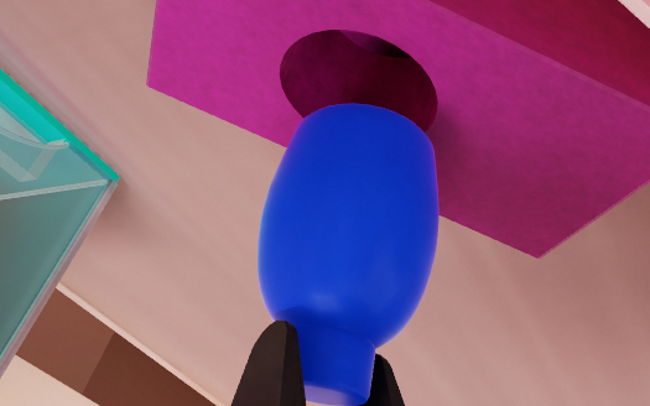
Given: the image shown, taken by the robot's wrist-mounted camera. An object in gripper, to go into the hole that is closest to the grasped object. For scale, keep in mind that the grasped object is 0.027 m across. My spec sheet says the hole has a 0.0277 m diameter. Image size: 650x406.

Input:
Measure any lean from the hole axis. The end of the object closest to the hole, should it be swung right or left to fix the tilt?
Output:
It should be swung right.

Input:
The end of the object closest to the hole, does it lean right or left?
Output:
It leans left.

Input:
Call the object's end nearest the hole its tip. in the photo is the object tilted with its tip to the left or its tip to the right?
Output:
left

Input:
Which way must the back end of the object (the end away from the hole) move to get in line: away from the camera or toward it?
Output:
Toward it

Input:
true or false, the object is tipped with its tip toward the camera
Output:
true

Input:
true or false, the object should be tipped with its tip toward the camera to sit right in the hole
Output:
false

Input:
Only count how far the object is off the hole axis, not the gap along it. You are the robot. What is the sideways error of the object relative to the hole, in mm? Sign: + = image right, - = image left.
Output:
+4 mm

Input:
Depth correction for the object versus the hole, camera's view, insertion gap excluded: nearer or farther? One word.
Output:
nearer

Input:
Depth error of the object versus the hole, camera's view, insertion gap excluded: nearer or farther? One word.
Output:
farther

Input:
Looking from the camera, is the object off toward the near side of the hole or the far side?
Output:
Far side
